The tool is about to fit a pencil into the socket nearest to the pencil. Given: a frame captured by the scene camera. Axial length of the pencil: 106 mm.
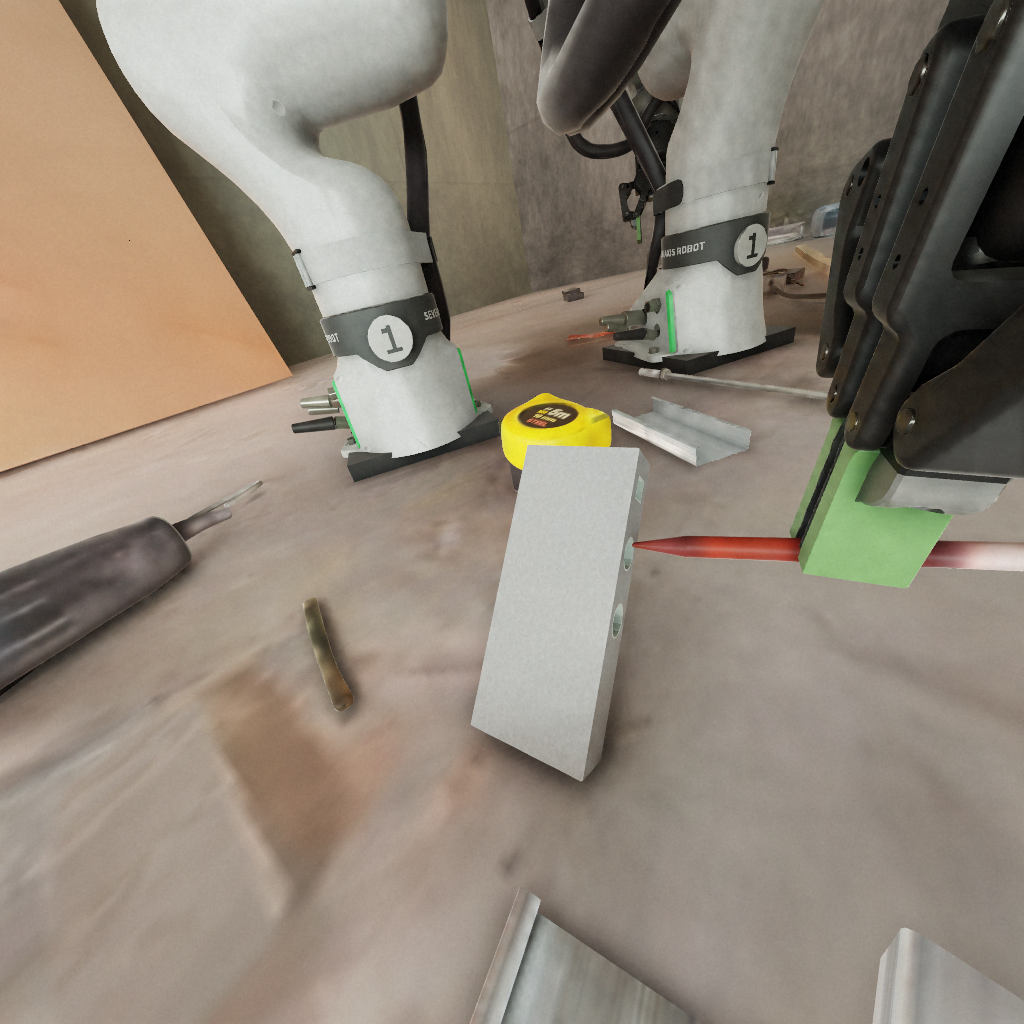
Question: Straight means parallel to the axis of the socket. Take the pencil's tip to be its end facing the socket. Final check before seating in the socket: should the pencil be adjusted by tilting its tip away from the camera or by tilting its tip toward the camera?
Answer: It should be adjusted by tilting its tip 5.0° away from the camera.
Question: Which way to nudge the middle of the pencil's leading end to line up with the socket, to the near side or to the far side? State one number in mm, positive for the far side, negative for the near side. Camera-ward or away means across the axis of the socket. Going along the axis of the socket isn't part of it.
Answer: +3
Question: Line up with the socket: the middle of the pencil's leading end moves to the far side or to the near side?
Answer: Far side
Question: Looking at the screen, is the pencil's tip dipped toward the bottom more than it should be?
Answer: Yes
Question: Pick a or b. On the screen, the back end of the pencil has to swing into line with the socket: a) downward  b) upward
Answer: a
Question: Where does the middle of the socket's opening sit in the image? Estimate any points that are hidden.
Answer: (628, 554)
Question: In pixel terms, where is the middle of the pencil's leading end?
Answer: (631, 544)
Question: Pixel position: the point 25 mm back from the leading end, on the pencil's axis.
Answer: (712, 547)
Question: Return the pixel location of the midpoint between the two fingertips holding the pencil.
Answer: (842, 557)
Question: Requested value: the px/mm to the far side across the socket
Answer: 0.7
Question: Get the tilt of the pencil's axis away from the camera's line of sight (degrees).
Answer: 81.1°
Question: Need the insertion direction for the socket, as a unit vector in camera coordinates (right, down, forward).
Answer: [-0.84, -0.11, 0.52]
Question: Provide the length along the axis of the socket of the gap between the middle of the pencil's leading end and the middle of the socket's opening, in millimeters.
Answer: 1 mm
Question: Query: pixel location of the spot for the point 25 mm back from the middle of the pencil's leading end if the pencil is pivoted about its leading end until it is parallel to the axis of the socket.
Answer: (711, 557)
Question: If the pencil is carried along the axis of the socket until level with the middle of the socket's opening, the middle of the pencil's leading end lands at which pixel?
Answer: (628, 544)
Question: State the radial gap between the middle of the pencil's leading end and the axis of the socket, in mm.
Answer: 4 mm
